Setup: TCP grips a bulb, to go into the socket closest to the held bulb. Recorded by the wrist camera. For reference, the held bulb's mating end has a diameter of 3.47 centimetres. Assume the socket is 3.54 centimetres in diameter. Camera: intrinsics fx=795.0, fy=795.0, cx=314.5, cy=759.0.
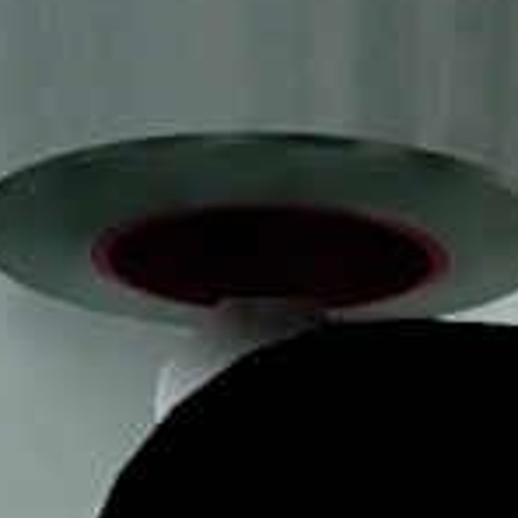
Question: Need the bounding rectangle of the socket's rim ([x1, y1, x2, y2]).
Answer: [106, 209, 433, 310]
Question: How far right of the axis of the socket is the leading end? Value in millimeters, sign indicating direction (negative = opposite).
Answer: 0
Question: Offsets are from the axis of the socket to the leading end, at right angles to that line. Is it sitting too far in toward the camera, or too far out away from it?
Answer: Too far in toward the camera
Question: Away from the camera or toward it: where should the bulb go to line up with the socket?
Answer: Away from it
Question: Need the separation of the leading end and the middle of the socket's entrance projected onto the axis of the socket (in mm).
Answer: 4 mm
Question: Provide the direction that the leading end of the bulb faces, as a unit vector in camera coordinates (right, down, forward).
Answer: [0.01, -0.86, -0.51]
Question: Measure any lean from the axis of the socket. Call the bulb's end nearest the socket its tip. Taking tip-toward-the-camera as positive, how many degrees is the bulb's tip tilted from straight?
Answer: 14 degrees
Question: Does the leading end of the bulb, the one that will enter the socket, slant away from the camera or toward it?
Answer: toward
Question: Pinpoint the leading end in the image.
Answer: (269, 297)
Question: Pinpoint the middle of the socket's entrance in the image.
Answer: (272, 269)
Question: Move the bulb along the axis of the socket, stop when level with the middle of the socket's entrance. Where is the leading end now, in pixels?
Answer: (268, 259)
